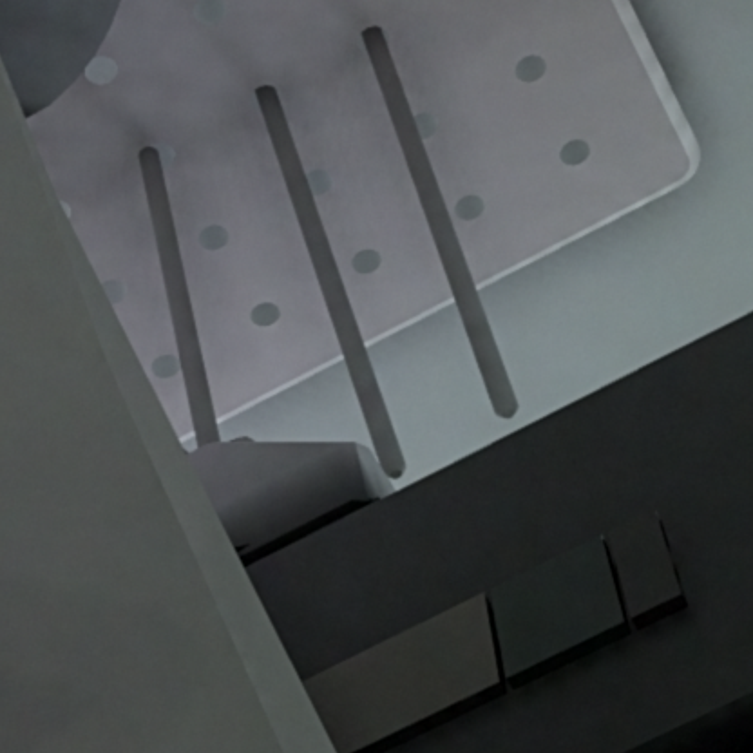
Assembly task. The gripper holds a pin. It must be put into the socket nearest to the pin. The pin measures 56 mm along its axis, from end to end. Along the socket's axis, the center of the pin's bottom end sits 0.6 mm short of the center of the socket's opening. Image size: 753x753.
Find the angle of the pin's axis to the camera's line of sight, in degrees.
35
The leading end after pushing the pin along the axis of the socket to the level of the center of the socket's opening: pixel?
(146, 146)
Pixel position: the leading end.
(147, 150)
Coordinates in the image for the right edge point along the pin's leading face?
(158, 148)
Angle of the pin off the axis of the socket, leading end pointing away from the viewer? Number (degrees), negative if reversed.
0
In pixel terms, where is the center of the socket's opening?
(158, 156)
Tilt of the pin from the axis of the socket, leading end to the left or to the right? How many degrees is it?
1° right
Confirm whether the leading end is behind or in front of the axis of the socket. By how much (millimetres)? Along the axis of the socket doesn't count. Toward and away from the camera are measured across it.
1.2 mm in front
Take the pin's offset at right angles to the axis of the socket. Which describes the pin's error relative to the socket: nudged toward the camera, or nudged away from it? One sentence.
It's nudged toward the camera.
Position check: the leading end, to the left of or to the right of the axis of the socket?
left
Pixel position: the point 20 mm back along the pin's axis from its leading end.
(178, 299)
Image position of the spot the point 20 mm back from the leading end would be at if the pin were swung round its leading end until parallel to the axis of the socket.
(181, 300)
